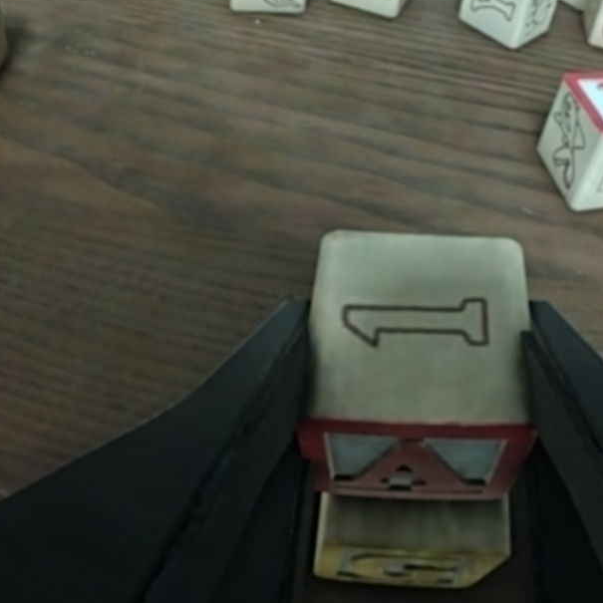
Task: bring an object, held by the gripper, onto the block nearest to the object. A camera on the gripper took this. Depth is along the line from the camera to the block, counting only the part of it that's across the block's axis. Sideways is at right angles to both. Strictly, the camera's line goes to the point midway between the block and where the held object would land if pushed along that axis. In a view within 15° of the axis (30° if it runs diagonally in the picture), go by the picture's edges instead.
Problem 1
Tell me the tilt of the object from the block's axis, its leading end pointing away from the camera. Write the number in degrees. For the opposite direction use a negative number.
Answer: 4
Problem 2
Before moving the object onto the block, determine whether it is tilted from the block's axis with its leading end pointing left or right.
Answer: Right
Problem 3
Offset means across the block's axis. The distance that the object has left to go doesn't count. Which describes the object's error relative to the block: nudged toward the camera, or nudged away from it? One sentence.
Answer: It's nudged away from the camera.
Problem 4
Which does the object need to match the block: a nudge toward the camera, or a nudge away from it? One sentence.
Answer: It needs a nudge toward the camera.
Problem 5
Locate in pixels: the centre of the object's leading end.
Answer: [411, 415]
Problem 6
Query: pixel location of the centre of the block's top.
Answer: [423, 466]
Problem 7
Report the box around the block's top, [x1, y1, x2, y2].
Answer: [326, 378, 511, 555]
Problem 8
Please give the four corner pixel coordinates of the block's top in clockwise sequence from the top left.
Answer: [343, 378], [503, 394], [511, 555], [326, 543]
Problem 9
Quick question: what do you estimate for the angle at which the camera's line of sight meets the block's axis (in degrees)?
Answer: 24 deg
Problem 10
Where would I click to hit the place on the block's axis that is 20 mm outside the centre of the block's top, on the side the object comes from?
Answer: [450, 417]
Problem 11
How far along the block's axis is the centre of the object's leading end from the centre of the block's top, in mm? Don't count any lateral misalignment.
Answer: 4.1 mm
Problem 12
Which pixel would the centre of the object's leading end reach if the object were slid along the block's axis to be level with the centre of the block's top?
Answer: [407, 425]
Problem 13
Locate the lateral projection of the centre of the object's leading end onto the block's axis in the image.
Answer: [428, 457]
